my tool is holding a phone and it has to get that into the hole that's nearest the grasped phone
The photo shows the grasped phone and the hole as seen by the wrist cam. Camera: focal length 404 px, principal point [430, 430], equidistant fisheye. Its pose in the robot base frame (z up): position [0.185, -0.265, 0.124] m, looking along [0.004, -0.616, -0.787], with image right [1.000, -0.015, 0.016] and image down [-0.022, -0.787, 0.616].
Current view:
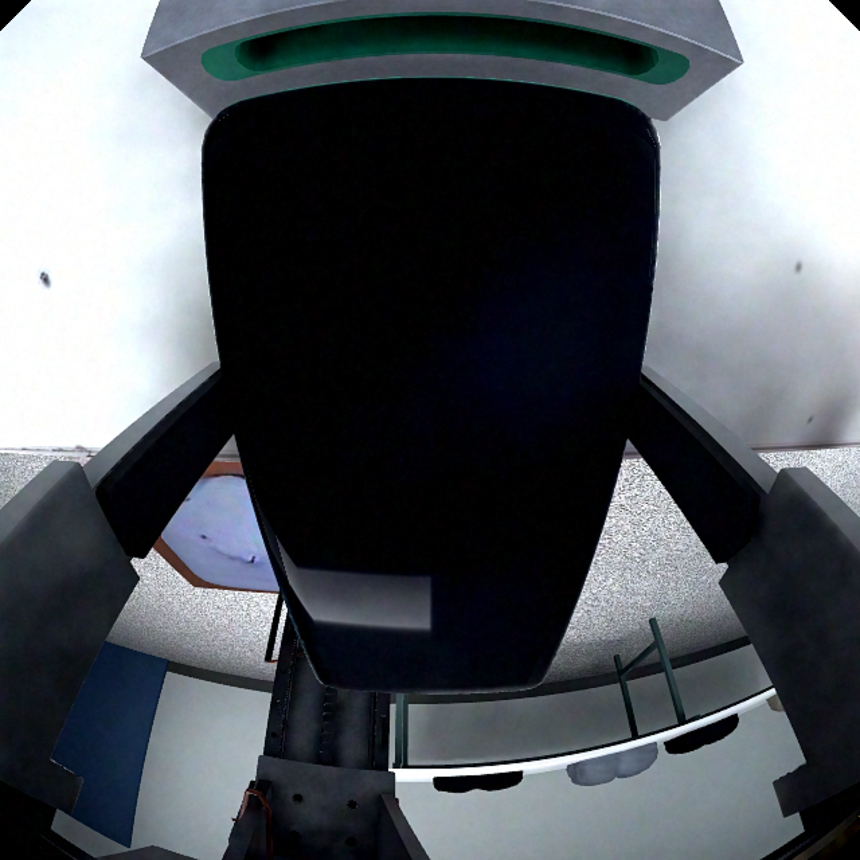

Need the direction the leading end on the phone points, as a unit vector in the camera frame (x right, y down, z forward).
[0.00, -0.89, -0.45]
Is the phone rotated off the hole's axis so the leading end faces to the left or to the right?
Right
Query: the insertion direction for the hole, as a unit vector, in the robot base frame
[0.00, 0.91, -0.41]
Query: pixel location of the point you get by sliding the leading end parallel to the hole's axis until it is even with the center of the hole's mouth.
[428, 25]
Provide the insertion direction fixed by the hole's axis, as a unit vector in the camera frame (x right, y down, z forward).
[-0.02, -0.97, -0.24]
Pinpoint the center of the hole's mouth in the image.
[451, 34]
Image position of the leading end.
[430, 79]
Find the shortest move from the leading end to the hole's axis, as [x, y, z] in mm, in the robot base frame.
[4.3, -1.1, -2.4]
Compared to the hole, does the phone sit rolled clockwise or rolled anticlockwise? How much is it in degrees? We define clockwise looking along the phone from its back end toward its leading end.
Anticlockwise, 1 degree
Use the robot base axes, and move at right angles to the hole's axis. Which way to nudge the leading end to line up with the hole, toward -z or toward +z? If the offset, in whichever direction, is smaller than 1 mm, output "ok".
-z
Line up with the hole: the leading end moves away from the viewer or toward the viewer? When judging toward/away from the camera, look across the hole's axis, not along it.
Away
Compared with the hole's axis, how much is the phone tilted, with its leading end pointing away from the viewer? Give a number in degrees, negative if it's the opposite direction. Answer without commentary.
-13
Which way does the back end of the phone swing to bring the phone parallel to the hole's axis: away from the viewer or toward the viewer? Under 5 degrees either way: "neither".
Toward
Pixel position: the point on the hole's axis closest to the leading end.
[454, 87]
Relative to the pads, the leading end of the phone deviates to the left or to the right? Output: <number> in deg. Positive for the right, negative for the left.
-1
